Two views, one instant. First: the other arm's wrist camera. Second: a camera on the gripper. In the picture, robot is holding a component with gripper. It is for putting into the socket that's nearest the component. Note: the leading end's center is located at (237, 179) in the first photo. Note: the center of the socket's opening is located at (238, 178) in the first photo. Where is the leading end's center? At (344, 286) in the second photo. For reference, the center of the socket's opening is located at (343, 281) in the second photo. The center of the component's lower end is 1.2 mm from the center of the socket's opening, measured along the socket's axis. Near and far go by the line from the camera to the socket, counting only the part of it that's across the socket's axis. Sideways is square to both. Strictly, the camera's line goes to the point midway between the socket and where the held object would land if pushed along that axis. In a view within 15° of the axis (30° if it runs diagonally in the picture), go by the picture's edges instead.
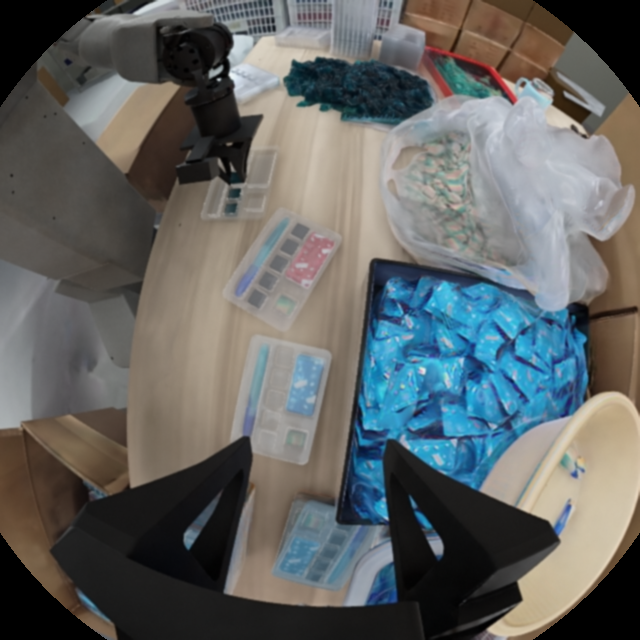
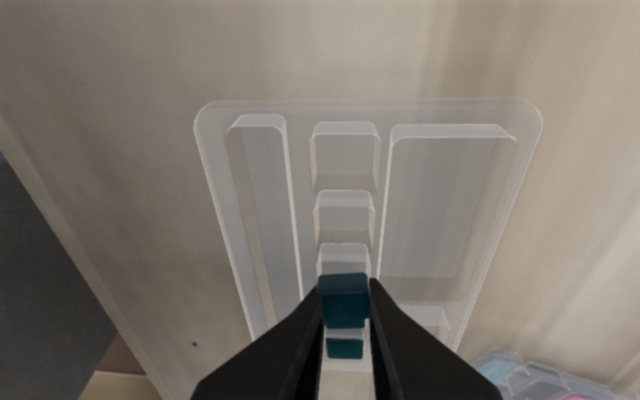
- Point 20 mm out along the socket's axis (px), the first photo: (234, 170)
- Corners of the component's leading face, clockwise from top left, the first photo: (232, 175), (244, 173), (243, 183), (231, 184)
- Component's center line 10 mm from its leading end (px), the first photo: (236, 175)
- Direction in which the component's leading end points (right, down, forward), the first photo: [0.01, 0.11, 0.99]
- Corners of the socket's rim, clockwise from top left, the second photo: (315, 261), (372, 262), (368, 299), (317, 297)
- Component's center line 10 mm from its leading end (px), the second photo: (344, 307)
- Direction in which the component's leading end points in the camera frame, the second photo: [0.06, -0.63, 0.78]
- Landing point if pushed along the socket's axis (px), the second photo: (344, 284)
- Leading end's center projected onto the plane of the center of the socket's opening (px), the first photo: (238, 179)
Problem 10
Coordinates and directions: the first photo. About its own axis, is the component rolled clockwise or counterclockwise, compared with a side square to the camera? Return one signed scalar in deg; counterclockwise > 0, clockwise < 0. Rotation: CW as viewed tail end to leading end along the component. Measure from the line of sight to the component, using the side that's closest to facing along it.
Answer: -25
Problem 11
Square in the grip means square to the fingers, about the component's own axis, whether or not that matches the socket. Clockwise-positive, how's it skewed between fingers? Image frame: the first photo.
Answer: -5°
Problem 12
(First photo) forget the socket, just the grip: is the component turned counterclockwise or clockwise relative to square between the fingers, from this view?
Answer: counterclockwise
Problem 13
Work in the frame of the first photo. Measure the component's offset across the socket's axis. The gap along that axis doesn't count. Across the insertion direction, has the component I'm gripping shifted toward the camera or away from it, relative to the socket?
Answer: It has shifted toward the camera.
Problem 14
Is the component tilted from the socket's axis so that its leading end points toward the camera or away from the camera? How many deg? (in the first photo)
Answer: 2 degrees away
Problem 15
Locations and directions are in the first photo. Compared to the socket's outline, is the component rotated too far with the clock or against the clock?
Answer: against
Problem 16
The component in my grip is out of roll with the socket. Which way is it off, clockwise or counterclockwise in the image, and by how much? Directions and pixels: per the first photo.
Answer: Counterclockwise, by 7°.
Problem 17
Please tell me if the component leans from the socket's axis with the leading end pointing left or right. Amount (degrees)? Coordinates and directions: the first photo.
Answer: 1 degree right
